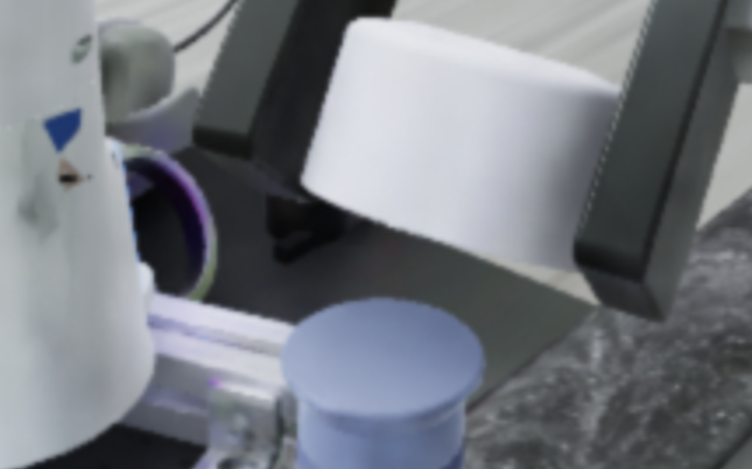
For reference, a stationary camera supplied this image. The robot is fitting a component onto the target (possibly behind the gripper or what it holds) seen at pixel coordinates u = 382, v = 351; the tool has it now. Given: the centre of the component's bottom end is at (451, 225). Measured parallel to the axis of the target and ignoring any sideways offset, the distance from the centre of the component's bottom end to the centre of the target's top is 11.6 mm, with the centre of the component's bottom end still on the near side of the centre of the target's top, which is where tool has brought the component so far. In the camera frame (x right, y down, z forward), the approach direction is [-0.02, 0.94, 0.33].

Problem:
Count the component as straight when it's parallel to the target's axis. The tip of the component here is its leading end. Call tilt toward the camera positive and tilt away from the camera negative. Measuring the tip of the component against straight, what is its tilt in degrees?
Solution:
+23°
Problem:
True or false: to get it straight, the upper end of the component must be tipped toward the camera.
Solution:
True
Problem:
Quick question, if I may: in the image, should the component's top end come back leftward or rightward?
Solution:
It should come back 15° leftward.
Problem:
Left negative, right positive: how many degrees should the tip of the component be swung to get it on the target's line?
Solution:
15°
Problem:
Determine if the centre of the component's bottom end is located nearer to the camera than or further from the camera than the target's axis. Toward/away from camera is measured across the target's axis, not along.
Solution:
further
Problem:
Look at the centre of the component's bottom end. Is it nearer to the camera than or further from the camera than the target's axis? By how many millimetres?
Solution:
5.2 mm further
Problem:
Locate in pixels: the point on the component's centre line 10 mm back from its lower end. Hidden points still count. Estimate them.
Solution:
(478, 129)
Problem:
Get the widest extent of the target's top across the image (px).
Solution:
204
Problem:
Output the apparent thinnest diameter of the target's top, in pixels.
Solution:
117
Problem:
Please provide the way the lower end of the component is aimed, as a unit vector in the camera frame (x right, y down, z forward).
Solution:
[-0.27, 0.96, -0.06]
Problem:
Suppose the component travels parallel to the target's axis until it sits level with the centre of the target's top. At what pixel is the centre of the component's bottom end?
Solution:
(449, 323)
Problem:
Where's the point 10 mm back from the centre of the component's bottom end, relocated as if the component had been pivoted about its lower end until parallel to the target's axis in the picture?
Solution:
(454, 136)
